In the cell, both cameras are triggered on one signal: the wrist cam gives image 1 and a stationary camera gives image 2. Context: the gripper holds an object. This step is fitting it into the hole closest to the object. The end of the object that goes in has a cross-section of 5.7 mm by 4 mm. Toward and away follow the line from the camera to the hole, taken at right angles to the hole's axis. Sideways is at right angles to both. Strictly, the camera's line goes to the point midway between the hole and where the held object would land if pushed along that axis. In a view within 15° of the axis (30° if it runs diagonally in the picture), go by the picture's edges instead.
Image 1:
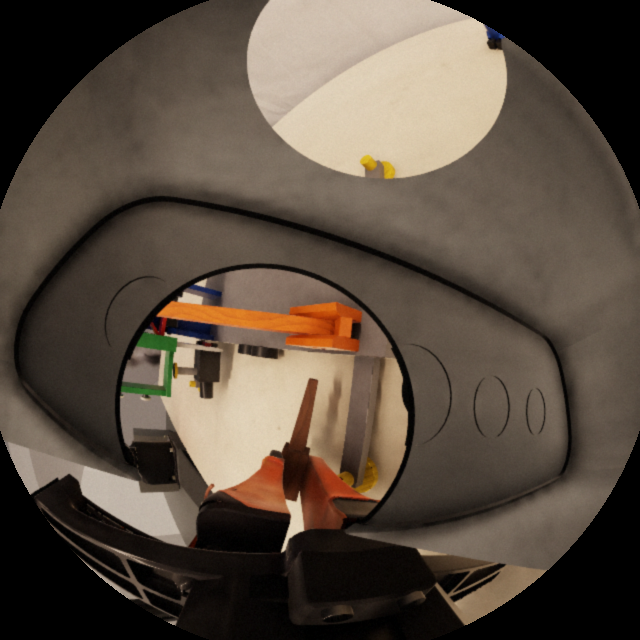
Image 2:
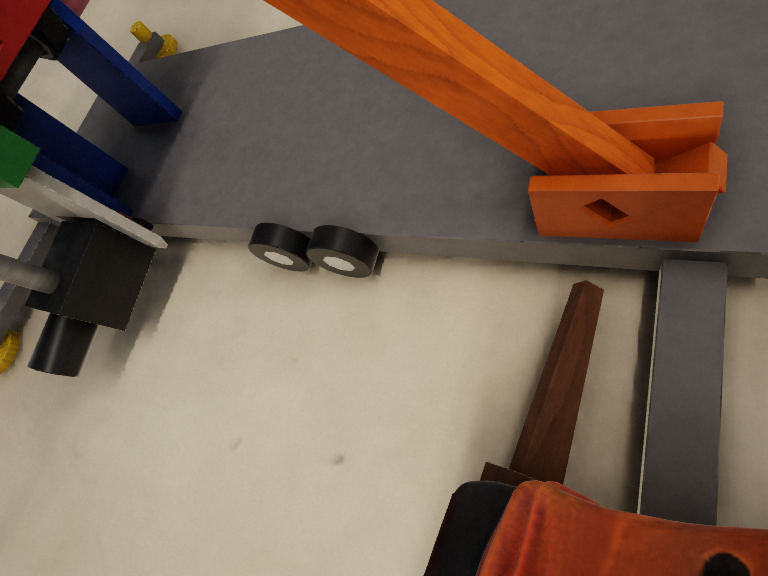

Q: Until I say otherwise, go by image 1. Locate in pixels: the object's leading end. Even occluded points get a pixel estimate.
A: (313, 379)

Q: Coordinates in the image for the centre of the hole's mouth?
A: (316, 347)

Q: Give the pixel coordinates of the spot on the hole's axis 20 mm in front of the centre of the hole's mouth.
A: (313, 386)

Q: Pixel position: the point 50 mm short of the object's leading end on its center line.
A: (293, 463)

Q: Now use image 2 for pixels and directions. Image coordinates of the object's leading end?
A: (588, 286)

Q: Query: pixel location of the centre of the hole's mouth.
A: (605, 213)

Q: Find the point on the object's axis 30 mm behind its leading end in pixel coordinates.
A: (549, 427)

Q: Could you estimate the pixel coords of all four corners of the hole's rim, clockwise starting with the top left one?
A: (581, 208), (601, 200), (629, 218), (609, 224)

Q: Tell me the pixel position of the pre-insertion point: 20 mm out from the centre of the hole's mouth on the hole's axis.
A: (594, 301)

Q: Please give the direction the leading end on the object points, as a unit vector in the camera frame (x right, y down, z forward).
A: [0.38, -0.88, 0.30]

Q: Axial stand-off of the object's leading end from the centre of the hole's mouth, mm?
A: 16 mm

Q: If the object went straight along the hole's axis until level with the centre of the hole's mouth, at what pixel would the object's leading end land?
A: (597, 216)

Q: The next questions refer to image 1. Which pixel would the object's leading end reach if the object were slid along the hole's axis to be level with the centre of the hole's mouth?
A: (316, 347)

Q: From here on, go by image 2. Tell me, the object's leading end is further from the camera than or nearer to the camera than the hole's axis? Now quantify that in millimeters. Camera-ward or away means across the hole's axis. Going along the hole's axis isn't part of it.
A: further, 2 mm

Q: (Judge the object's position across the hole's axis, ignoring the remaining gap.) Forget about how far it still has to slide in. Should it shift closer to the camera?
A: Yes

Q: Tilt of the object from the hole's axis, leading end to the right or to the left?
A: right

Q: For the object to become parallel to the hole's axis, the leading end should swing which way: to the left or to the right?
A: left

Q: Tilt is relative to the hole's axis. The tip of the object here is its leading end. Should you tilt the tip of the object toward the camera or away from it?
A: toward

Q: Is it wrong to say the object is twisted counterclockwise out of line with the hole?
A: No

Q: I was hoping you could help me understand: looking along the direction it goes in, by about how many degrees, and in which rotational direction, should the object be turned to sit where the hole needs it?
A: 9° clockwise

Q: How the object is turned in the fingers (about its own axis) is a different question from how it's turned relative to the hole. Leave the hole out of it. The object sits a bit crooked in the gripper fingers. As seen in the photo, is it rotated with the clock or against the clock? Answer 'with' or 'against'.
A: against

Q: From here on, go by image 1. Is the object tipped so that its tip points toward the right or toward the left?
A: Its tip points toward the right.

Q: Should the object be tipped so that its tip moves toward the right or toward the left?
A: Its tip should move toward the left.
